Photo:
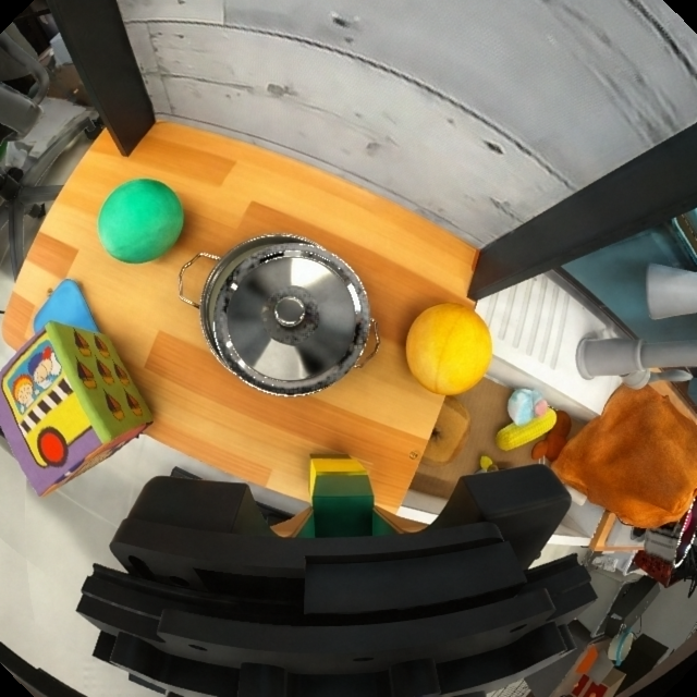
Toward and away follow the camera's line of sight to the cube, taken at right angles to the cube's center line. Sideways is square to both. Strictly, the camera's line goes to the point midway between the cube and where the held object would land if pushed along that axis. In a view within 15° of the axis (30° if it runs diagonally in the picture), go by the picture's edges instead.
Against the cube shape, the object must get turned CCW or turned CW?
CW

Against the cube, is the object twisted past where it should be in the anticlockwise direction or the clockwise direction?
anticlockwise

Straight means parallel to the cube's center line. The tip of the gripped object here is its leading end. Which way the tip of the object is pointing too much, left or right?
It points too much to the right.
